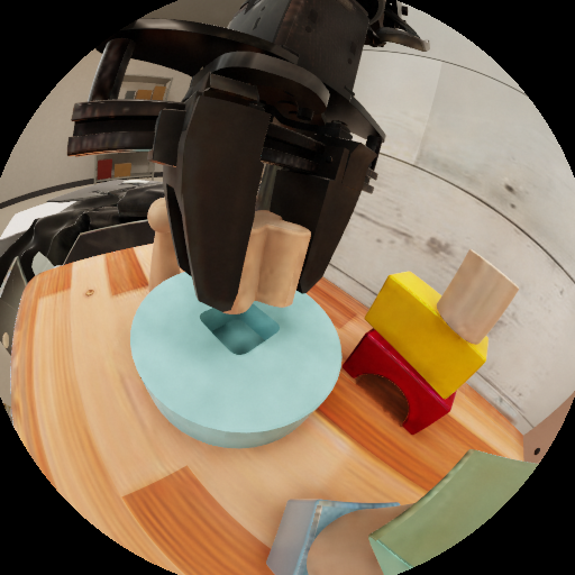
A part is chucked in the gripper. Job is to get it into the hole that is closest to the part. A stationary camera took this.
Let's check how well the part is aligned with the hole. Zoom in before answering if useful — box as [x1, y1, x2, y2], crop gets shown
[150, 230, 380, 460]
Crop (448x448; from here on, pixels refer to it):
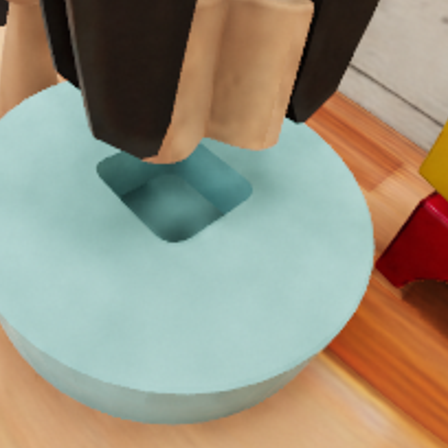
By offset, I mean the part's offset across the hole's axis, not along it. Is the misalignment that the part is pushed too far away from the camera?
No
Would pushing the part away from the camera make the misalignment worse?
No
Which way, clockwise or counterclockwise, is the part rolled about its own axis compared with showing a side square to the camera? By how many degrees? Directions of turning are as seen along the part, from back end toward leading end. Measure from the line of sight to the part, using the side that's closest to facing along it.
Counterclockwise, 24°
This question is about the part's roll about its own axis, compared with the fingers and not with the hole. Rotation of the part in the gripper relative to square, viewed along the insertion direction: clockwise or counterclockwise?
Clockwise
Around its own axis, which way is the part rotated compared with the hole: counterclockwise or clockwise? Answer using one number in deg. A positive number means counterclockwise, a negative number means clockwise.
-23
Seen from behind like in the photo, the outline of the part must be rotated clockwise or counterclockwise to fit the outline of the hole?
counterclockwise
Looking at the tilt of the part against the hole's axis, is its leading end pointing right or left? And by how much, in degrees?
Right, 3°
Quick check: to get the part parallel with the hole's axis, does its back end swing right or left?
Right
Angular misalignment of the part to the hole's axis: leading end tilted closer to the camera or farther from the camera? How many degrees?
Closer, 4°
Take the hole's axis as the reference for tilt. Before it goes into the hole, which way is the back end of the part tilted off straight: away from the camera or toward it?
The back end is tilted 4° away from the camera.
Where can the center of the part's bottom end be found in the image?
(188, 112)
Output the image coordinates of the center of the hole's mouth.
(175, 179)
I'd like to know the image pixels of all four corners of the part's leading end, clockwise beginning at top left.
(104, 83), (223, 75), (286, 146), (138, 168)
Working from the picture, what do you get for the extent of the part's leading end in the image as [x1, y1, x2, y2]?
[104, 75, 286, 168]
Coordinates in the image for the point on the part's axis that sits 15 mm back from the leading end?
(200, 34)
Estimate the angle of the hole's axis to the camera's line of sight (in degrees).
45°
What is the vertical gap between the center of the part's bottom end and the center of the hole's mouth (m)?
0.020 m
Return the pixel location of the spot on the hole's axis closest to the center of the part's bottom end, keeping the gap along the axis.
(189, 103)
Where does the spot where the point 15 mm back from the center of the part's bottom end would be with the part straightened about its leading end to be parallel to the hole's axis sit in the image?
(204, 38)
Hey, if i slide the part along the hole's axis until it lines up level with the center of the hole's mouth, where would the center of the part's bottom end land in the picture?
(175, 188)
